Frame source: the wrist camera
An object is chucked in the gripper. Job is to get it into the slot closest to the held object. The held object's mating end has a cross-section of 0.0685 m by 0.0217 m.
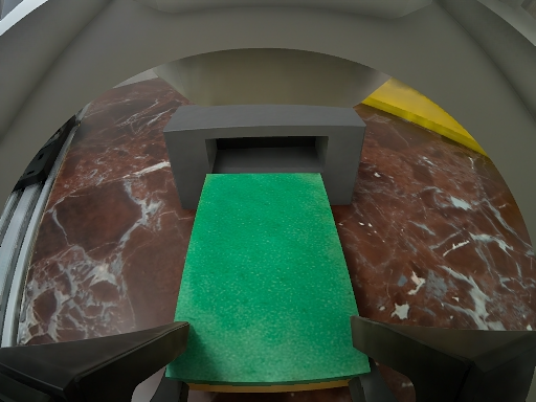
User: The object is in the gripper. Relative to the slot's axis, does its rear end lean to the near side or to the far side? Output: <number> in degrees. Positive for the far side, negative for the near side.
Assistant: 0

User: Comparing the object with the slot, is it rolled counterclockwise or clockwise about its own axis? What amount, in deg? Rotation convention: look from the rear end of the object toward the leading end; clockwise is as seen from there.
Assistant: 1° clockwise

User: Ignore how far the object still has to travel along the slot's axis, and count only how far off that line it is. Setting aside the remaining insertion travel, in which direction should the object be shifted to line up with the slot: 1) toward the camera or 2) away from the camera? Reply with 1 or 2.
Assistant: 1
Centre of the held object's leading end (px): (263, 187)
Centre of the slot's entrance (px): (267, 155)
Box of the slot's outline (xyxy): [204, 135, 328, 175]
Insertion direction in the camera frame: [-0.03, -0.64, 0.77]
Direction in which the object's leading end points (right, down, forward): [-0.03, -0.64, 0.77]
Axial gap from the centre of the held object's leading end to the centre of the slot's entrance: 8.5 mm
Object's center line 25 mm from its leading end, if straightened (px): (264, 214)
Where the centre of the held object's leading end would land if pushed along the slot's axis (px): (263, 179)
